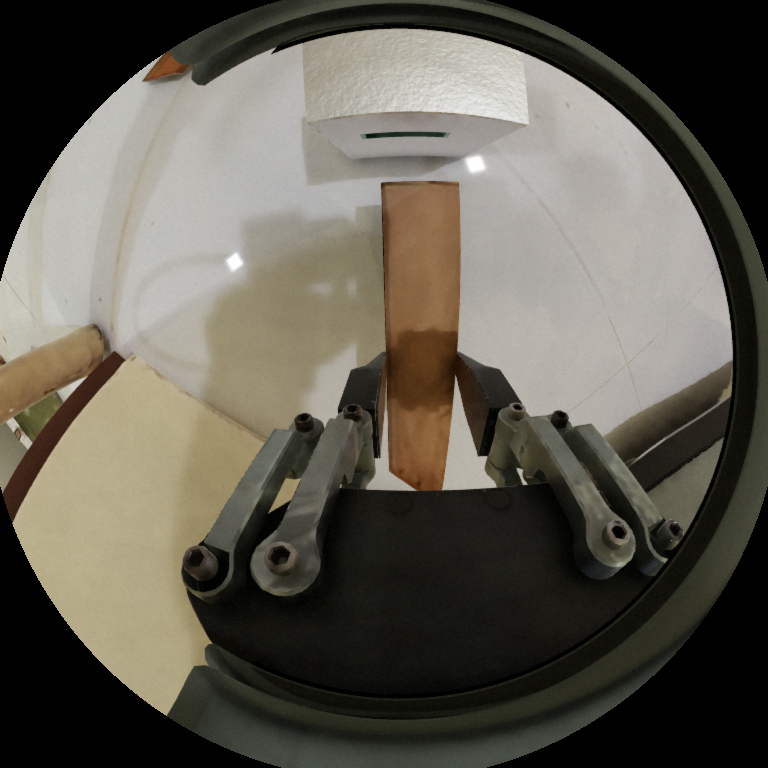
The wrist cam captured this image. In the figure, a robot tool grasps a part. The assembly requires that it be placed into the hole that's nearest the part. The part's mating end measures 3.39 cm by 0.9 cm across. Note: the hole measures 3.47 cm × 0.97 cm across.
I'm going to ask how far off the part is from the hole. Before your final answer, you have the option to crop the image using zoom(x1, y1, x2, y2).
zoom(180, 40, 630, 490)
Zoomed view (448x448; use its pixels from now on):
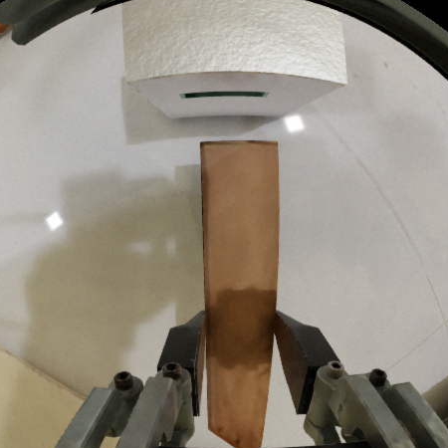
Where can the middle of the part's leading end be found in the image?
(238, 141)
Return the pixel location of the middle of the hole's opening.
(224, 93)
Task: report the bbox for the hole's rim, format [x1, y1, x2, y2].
[183, 92, 265, 98]
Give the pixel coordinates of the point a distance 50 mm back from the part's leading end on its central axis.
(241, 247)
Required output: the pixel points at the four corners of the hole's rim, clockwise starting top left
(183, 93), (265, 92), (262, 96), (185, 98)
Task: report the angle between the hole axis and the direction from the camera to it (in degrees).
76 degrees
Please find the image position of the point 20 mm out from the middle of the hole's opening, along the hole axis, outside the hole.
(226, 133)
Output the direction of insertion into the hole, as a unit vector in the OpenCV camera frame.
[-0.06, -0.79, -0.62]
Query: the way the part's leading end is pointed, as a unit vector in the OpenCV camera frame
[-0.03, -0.91, -0.41]
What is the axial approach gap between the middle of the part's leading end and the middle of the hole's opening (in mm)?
24.0 mm
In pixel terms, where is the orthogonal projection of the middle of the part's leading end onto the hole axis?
(226, 141)
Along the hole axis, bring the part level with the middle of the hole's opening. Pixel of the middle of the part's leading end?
(236, 93)
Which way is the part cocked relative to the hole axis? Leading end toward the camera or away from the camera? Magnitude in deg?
away, 14 degrees
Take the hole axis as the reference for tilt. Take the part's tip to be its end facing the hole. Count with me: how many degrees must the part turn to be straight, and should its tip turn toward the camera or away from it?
14 degrees, toward the camera.
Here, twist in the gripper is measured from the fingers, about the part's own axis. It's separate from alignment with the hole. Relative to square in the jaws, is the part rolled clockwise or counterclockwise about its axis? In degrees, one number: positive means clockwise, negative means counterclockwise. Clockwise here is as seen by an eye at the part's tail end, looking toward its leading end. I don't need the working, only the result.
2
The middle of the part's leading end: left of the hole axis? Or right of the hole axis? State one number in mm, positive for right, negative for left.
5.2
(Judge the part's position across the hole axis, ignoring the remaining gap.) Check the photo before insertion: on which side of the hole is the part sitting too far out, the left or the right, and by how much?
The right, 5.2 mm
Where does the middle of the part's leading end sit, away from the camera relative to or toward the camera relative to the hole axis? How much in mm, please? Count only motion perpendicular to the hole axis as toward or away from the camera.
toward, 0.2 mm
